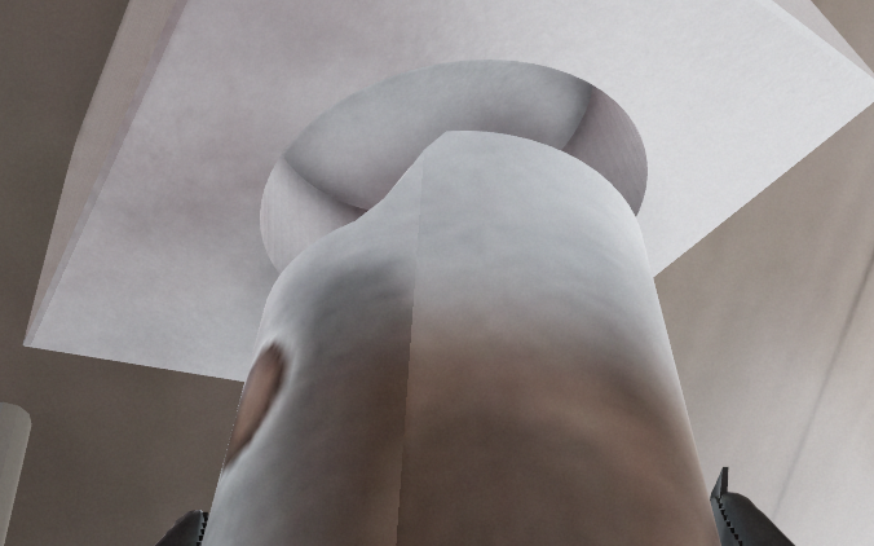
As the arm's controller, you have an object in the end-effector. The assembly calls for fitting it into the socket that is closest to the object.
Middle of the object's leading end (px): (463, 278)
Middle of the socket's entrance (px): (460, 220)
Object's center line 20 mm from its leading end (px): (463, 371)
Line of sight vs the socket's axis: 49.3°
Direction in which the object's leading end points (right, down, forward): [0.00, -0.69, 0.72]
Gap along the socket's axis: 7.2 mm
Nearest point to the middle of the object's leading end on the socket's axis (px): (467, 251)
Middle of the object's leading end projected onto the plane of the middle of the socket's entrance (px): (456, 247)
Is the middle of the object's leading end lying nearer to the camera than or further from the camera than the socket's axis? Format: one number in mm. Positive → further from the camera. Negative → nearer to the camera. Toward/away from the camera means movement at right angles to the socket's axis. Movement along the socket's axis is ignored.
7.2
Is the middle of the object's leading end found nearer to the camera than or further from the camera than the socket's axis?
Further
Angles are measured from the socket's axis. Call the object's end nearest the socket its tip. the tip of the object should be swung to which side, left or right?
left
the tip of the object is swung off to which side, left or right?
right
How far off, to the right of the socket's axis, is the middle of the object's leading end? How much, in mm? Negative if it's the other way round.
-1.7
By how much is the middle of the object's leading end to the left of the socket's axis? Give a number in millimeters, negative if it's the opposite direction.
1.7
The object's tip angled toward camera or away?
away
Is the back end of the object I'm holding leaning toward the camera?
Yes.
